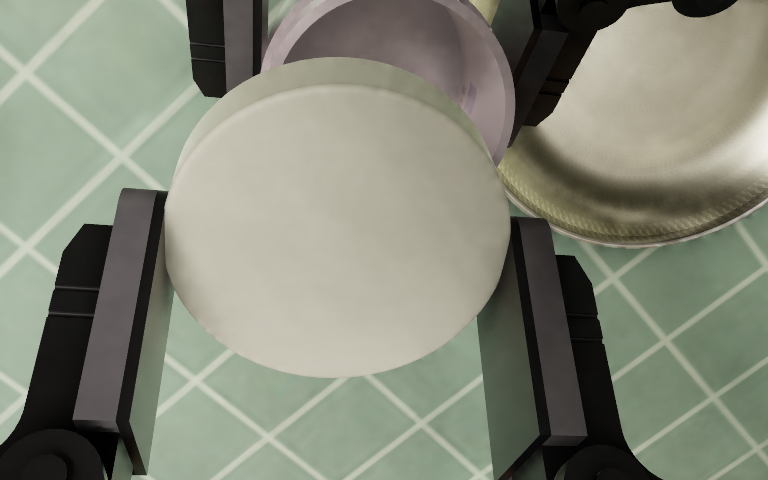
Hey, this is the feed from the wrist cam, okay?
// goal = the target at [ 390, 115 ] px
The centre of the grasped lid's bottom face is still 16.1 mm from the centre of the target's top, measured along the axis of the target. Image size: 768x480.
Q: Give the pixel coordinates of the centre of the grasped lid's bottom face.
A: [337, 212]
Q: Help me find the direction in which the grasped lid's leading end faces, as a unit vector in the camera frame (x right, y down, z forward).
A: [-0.08, -0.54, 0.84]
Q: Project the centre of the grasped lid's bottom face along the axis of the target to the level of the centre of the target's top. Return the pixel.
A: [333, 177]
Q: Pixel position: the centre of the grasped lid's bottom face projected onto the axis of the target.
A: [401, 143]
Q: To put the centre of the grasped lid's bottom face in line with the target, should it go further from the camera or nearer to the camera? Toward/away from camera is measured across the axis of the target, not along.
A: nearer
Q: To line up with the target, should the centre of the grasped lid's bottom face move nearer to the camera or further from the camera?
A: nearer
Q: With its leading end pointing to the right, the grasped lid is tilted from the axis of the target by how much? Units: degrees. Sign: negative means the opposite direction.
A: 2.6
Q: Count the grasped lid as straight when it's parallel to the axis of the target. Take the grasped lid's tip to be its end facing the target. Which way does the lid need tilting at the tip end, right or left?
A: Left
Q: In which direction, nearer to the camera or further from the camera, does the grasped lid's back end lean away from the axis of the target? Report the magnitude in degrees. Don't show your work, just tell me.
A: further, 7.6°
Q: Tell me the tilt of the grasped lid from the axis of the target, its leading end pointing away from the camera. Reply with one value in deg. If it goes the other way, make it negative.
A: -7.6
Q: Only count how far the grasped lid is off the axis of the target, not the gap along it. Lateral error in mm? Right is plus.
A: -12.6 mm
